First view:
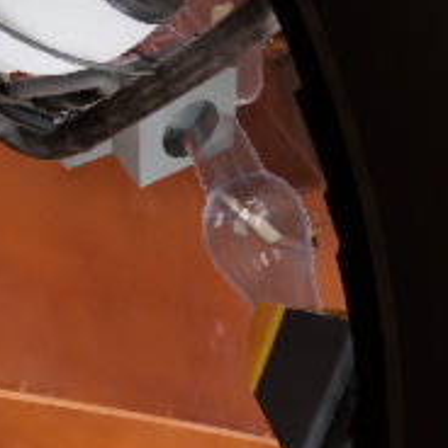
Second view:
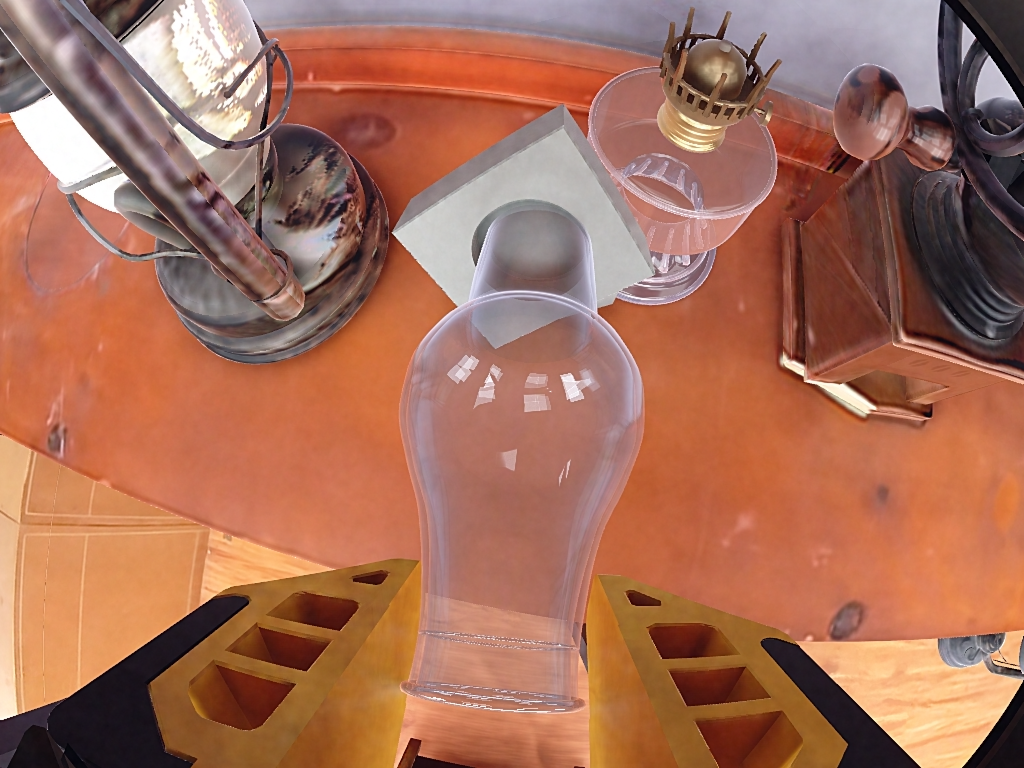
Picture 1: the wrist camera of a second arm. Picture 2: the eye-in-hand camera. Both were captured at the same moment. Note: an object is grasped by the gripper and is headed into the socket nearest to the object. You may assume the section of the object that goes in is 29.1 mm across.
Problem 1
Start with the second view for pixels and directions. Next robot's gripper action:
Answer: Swing the object's tail end 14° toward the camera, pivoting on its leading end. Shift the object 1.9 mm left and 6.8 mm away from the camera. Then guide it straight in.
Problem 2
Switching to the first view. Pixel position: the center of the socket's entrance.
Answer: (190, 129)
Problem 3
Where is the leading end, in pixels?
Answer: (210, 130)
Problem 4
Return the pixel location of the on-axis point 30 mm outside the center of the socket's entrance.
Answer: (228, 178)
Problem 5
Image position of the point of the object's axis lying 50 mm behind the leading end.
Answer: (257, 233)
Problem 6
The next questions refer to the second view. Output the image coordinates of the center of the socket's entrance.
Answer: (530, 253)
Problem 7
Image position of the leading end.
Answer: (538, 245)
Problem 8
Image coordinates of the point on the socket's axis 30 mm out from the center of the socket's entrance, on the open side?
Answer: (523, 317)
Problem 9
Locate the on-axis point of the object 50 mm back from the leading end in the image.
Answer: (522, 416)
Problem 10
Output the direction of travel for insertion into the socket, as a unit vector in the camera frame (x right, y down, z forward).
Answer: [0.08, -0.70, 0.71]
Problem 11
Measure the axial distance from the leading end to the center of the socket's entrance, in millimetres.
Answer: 7.4 mm
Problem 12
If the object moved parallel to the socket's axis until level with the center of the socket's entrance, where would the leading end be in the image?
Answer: (539, 232)
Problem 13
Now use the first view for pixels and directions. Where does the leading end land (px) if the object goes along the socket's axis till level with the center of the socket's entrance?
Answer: (200, 118)
